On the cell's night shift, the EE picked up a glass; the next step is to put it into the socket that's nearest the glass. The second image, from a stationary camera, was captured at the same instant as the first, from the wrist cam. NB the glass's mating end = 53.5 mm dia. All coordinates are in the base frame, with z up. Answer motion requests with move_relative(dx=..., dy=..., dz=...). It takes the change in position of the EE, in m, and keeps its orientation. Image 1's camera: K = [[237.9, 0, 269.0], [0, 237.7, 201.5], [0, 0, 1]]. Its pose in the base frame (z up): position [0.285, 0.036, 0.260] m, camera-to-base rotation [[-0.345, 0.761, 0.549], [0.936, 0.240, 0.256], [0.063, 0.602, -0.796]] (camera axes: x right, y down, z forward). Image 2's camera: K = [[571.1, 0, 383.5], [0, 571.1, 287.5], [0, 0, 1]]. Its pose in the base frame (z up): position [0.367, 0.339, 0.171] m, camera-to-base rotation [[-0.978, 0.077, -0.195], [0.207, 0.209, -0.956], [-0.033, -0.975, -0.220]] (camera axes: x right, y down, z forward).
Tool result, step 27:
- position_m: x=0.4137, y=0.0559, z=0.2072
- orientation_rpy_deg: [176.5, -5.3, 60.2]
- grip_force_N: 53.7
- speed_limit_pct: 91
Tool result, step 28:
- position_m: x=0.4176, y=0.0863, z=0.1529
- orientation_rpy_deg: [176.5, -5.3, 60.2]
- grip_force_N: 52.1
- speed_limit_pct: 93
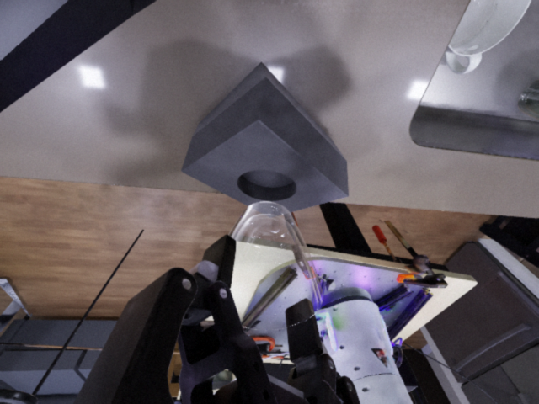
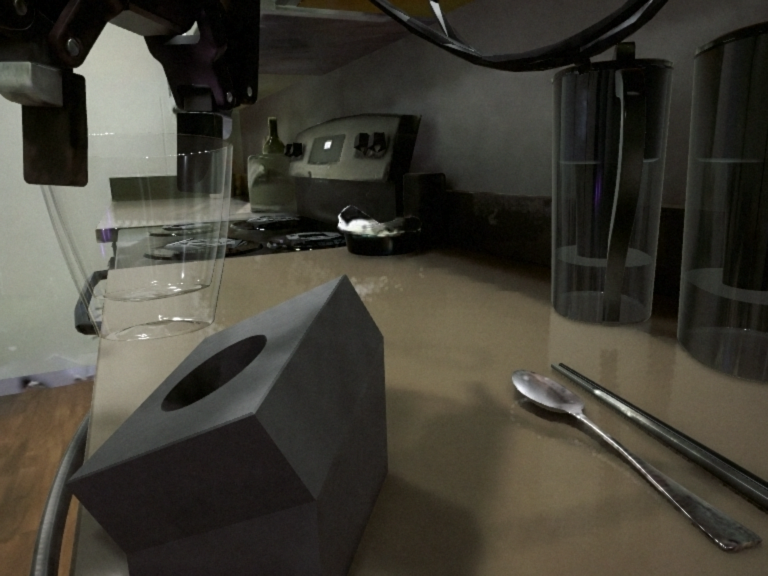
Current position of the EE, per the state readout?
x=0.4176, y=0.0863, z=0.1529
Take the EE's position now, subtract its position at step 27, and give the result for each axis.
x=0.0039, y=0.0304, z=-0.0543
